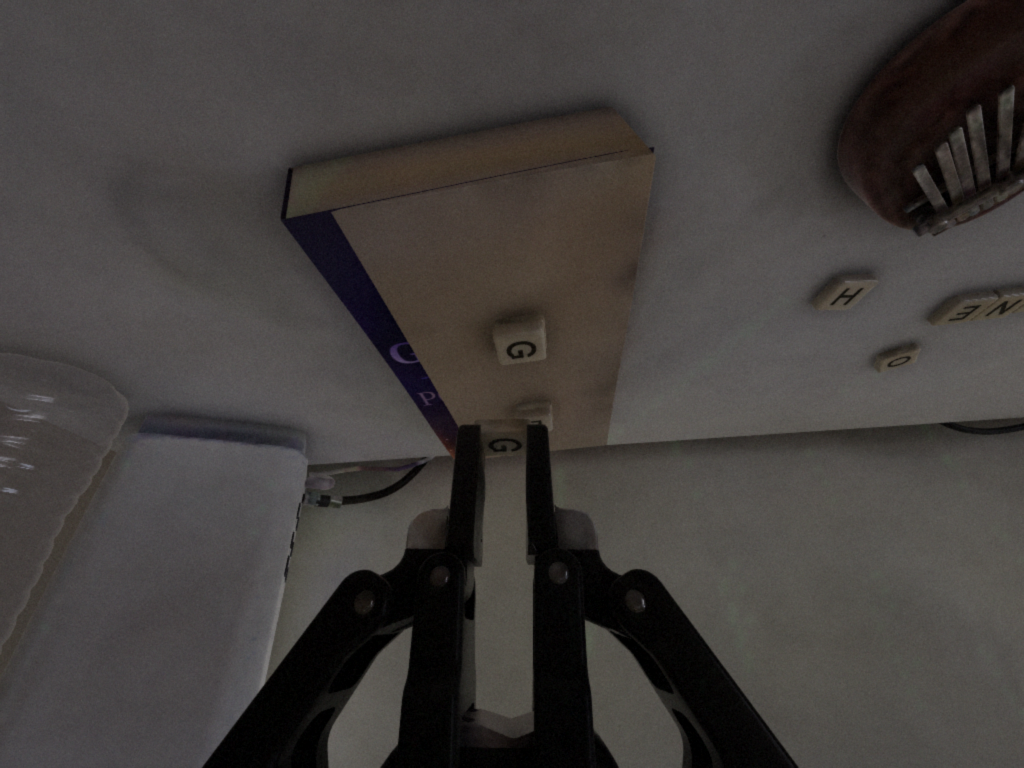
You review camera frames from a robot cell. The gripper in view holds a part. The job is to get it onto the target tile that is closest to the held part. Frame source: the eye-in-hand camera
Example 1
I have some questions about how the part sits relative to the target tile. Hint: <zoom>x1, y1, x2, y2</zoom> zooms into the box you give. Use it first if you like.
<zoom>430, 330, 610, 510</zoom>
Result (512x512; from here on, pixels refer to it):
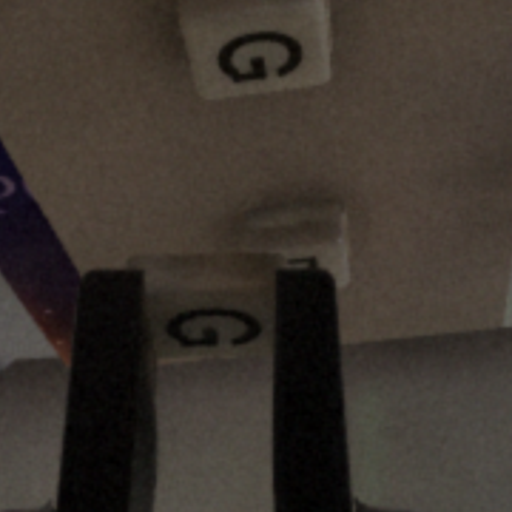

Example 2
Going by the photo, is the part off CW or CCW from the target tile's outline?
It's off 6° CW.

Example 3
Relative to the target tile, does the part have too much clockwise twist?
Yes.

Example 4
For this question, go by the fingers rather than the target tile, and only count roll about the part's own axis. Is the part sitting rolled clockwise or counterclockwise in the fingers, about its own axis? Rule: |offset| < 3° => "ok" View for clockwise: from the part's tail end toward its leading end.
ok

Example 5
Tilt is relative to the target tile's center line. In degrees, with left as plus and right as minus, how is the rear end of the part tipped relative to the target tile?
+4°

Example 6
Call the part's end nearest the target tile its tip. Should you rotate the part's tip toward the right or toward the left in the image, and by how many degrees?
Toward the left, 4°

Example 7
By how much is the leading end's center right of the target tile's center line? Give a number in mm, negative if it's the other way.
-8.8

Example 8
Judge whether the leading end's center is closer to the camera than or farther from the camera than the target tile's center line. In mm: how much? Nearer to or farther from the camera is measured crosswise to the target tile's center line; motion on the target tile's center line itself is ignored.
4.6 mm farther

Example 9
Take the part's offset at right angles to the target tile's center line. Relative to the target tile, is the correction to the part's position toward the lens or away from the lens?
Toward the lens

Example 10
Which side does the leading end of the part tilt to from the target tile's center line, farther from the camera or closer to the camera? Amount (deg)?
2° farther

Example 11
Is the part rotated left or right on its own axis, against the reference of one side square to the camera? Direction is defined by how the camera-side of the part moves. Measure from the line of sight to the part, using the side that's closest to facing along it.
left
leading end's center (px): (210, 290)
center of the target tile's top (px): (258, 54)
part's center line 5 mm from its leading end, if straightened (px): (212, 327)
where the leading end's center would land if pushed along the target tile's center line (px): (197, 79)
